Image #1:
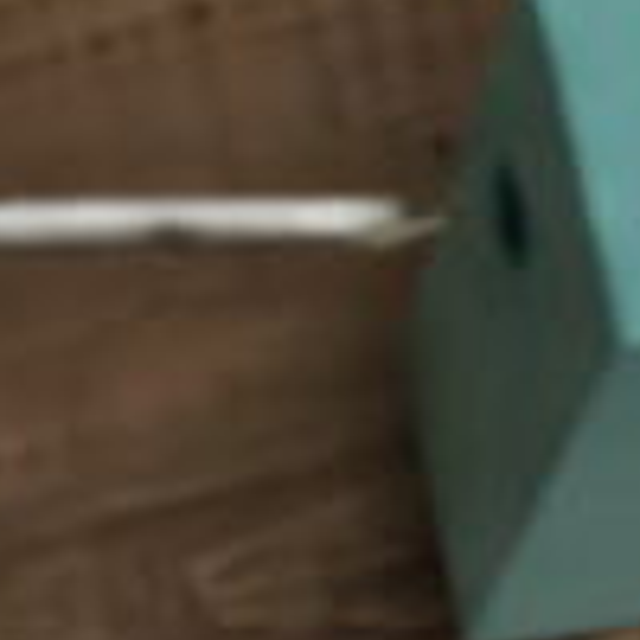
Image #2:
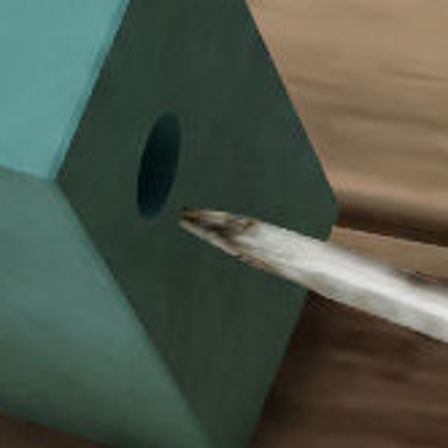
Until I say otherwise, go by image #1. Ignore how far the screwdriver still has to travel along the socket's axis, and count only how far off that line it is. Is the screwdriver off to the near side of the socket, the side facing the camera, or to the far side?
far

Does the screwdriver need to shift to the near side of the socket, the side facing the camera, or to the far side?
near

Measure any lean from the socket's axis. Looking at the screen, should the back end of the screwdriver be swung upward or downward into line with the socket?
downward

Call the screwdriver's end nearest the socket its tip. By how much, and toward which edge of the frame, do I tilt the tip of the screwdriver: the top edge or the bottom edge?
6° toward the top edge
